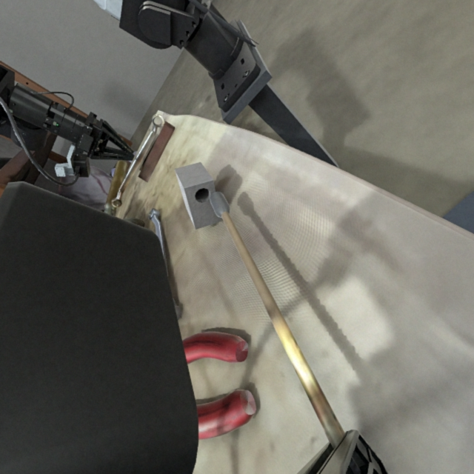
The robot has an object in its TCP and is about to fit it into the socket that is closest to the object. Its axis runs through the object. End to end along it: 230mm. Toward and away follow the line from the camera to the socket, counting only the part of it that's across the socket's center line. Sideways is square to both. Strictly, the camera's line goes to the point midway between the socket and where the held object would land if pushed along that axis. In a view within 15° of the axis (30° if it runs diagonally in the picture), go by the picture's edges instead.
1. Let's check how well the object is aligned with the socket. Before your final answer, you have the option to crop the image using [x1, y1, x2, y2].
[160, 160, 260, 260]
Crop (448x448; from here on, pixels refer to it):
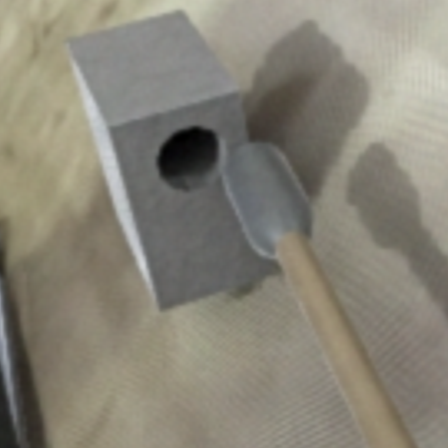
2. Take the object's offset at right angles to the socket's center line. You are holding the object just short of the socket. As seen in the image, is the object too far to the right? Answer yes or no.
Yes
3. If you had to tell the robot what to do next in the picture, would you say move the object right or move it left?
I'd say move it left.
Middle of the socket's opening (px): (192, 159)
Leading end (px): (254, 171)
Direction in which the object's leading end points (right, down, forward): [-0.32, -0.63, 0.70]
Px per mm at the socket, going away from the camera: 4.1
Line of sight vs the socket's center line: 32.3°
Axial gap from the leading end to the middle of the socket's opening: 10.2 mm
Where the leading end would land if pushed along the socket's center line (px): (239, 148)
